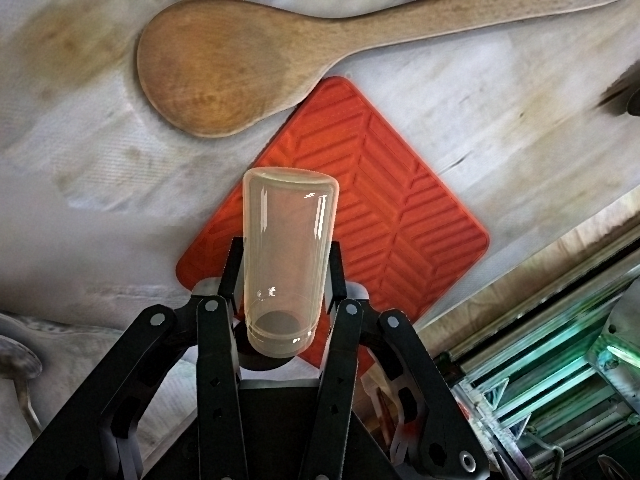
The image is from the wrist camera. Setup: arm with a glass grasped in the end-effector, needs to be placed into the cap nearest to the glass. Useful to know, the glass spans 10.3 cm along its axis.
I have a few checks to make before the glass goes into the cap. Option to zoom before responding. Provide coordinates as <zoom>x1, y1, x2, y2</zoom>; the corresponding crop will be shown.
<zoom>140, 120, 500, 480</zoom>
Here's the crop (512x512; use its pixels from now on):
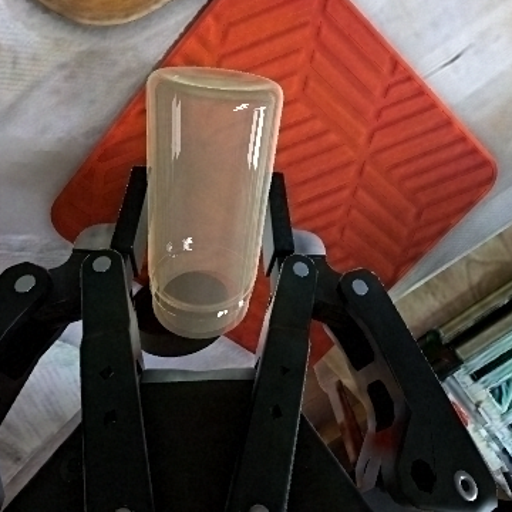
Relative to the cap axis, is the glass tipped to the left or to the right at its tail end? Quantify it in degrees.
Right, 5°
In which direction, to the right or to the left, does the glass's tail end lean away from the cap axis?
Right
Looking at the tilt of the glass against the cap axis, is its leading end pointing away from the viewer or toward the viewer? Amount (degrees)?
Away, 9°
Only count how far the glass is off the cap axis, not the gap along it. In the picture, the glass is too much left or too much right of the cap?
Too much right
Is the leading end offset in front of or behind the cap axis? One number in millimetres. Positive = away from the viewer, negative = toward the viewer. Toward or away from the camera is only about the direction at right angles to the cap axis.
-11.6
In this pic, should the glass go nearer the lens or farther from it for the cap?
Farther
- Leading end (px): [201, 298]
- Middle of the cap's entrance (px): [179, 299]
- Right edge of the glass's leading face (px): [247, 294]
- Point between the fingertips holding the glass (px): [210, 180]
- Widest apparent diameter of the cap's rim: 97 px
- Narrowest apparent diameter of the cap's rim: 59 px
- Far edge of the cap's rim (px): [179, 273]
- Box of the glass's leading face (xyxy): [153, 266, 248, 339]
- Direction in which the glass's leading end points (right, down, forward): [-0.12, 0.90, 0.41]
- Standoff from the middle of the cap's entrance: 7.4 mm
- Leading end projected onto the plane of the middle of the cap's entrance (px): [202, 311]
